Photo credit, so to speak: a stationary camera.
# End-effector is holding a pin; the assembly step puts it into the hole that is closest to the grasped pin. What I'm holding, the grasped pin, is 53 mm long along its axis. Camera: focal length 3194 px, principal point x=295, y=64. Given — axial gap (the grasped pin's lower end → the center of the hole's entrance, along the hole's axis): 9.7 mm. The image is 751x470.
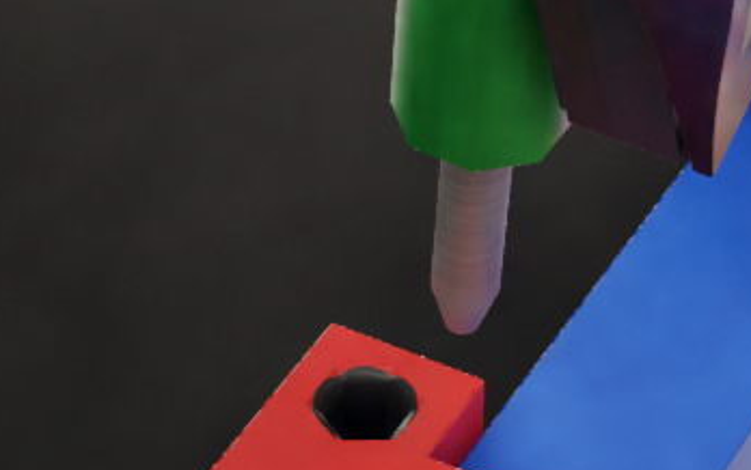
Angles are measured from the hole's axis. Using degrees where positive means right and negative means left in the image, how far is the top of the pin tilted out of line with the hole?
3°

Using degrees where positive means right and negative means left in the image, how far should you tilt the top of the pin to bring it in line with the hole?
-3°

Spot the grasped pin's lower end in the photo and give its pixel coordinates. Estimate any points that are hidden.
x=461, y=324

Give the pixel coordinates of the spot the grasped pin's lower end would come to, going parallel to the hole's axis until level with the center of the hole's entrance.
x=460, y=404

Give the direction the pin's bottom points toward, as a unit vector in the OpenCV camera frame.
[-0.03, 0.76, 0.64]

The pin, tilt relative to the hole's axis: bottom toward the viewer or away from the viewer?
away

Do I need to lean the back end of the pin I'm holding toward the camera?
No.

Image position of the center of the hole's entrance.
x=366, y=402

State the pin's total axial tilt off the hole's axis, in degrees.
3
